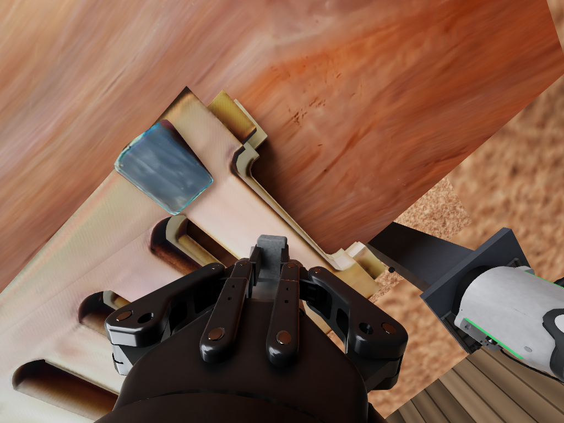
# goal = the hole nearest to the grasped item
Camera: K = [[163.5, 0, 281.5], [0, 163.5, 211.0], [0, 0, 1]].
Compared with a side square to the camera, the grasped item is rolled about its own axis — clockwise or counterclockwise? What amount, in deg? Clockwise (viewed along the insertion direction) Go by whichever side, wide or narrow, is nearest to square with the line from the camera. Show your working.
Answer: Across its leading end, its midline runs from (258, 274) to (284, 277)
Square to the camera, that would run from (257, 276) to (284, 276)
So it's rolled about 10° clockwise
Answer: 10 deg clockwise

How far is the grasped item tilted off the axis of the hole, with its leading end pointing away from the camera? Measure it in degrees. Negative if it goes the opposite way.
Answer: 1

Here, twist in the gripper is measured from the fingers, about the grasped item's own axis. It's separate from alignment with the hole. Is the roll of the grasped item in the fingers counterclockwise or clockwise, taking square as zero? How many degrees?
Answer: 6 deg clockwise

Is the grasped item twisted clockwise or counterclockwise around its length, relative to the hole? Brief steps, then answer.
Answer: Across its leading end, its midline runs from (258, 274) to (284, 277)
Matched to the hole, that would run from (257, 276) to (284, 275)
So it's rolled about 13° clockwise
Answer: Clockwise

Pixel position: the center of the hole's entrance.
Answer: (271, 277)

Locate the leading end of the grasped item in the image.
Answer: (271, 276)

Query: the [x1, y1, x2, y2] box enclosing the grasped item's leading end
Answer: [256, 271, 285, 281]

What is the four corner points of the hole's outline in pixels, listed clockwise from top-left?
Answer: (257, 274), (285, 273), (286, 281), (256, 282)

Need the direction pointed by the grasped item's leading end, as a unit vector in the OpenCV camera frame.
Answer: [-0.03, 0.97, 0.23]

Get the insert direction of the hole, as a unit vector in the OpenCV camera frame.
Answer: [-0.03, 0.98, 0.22]

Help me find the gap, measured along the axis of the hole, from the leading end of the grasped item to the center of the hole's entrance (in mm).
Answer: 1.1

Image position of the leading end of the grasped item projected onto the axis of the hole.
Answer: (271, 276)

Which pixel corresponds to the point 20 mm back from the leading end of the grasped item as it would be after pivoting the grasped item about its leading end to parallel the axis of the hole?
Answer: (271, 257)

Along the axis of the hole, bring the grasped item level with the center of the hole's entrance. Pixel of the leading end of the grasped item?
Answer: (271, 277)
